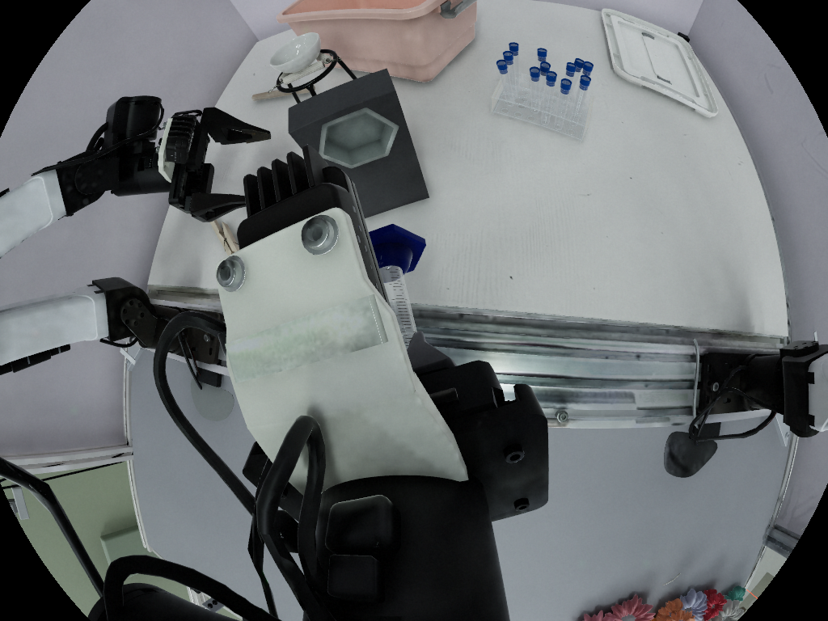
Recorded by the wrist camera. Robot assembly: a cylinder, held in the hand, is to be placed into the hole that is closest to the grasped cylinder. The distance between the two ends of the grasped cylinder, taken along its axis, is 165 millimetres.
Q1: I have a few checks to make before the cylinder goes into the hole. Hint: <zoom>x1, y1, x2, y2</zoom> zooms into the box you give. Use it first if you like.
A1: <zoom>200, 0, 550, 350</zoom>
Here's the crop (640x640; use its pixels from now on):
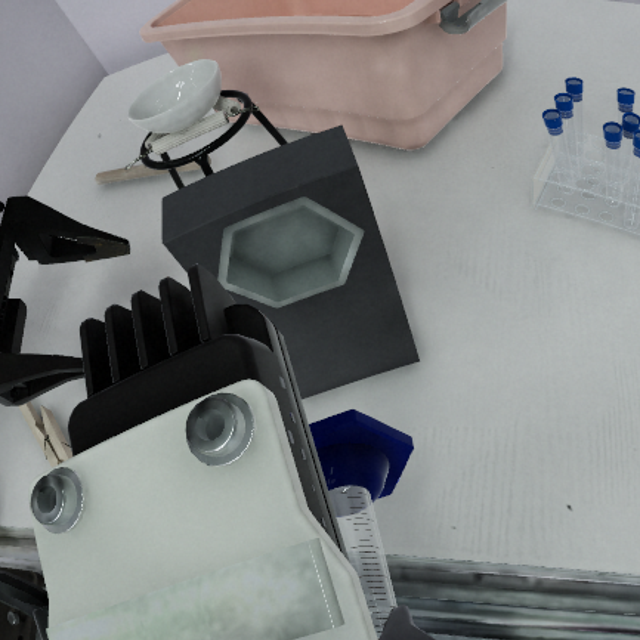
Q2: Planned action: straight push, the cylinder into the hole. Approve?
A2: Not yet. Swing the cylinder's rear end 11° farther from the camera, pivoting on its leading end. Then slide it straight in.
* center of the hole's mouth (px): [288, 257]
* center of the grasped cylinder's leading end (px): [335, 462]
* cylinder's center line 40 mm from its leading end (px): [355, 557]
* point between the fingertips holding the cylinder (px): [376, 634]
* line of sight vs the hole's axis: 45°
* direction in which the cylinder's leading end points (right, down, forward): [-0.22, -0.89, 0.40]
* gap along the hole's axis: 109.3 mm
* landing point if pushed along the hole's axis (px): [289, 256]
